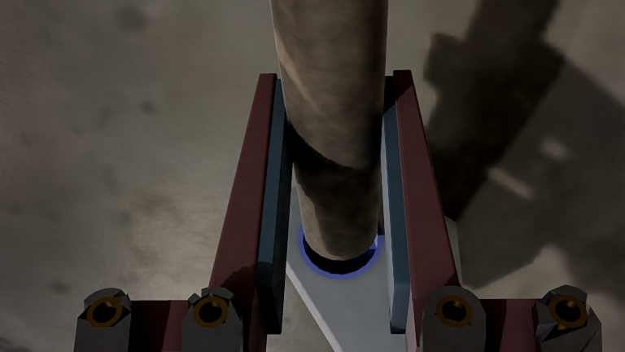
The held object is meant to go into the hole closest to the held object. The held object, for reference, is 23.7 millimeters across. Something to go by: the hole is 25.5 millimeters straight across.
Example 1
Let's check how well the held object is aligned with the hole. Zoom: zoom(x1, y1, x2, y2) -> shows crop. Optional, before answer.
zoom(190, 40, 460, 310)
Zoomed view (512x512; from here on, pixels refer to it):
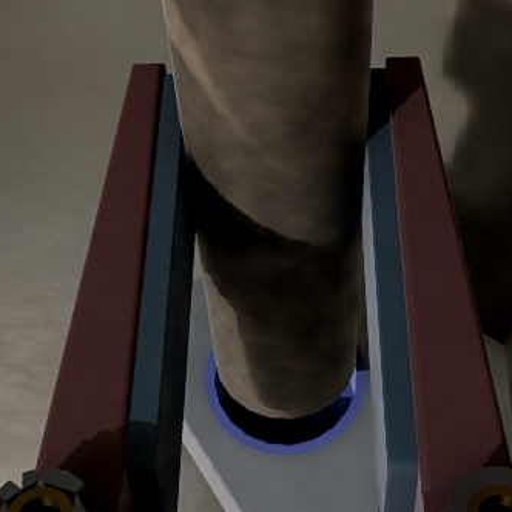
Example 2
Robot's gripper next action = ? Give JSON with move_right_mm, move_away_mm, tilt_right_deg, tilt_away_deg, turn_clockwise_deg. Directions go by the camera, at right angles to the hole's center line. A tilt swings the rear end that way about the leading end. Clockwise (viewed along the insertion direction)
{"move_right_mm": -0.5, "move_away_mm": 1.8, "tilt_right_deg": -1, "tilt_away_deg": -6, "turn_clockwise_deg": 0}
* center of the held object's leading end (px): [286, 358]
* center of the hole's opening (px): [285, 376]
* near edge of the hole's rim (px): [292, 445]
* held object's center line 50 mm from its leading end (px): [277, 190]
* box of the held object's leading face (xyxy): [218, 299, 354, 421]
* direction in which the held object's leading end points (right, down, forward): [0.06, 0.52, 0.85]
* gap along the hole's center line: 13 mm
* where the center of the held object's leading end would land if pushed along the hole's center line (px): [288, 385]
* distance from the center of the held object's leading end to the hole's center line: 2 mm
